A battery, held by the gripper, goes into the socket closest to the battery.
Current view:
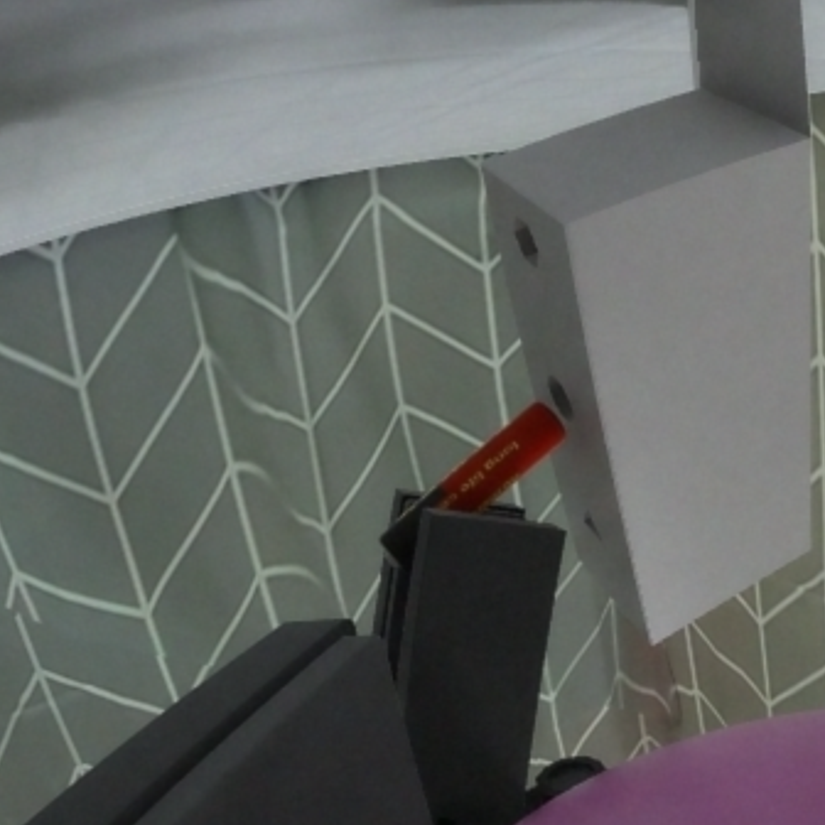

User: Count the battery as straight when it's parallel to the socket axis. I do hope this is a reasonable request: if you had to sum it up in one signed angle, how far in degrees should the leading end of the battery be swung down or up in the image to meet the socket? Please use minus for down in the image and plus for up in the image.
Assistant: -13°
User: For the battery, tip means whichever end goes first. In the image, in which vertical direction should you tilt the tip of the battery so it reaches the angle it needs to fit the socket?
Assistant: Down
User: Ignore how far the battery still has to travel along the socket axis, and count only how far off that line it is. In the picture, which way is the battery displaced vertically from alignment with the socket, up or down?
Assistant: Down
